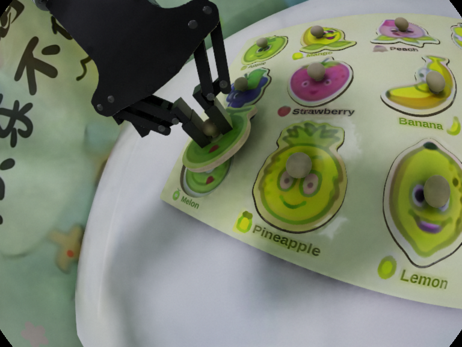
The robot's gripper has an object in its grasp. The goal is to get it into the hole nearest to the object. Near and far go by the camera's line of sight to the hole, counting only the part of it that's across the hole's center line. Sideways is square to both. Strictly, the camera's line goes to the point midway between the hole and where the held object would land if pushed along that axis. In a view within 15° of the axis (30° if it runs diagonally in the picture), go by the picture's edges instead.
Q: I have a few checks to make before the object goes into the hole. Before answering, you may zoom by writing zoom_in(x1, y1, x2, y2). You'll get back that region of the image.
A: zoom_in(160, 50, 350, 240)
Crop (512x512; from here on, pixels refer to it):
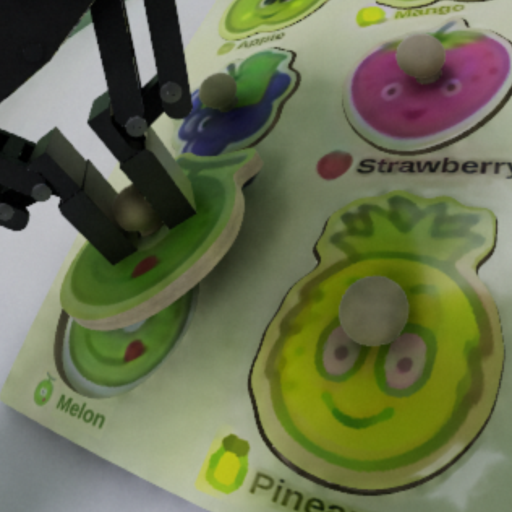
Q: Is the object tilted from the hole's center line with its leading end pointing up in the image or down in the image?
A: down
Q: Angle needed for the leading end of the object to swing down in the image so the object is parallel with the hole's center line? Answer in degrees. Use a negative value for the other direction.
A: -9
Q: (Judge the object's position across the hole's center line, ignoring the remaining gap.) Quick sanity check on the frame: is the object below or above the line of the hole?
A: Above
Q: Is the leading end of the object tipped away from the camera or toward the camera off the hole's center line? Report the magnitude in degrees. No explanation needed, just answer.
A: toward, 9 deg
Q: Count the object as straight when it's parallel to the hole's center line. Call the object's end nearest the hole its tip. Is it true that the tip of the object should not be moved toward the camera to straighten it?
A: Yes
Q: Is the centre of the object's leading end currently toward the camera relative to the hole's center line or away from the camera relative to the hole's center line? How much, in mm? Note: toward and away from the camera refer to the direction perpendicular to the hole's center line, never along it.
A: toward, 11.4 mm
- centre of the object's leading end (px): (163, 230)
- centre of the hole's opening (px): (127, 289)
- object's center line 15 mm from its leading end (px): (127, 186)
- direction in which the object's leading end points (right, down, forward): [0.54, 0.61, 0.58]
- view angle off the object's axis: 66 deg
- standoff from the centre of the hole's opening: 11.3 mm
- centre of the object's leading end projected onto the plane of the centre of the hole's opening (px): (189, 253)
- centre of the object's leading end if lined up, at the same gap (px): (100, 269)
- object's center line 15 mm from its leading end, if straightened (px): (124, 195)
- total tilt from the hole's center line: 13 deg
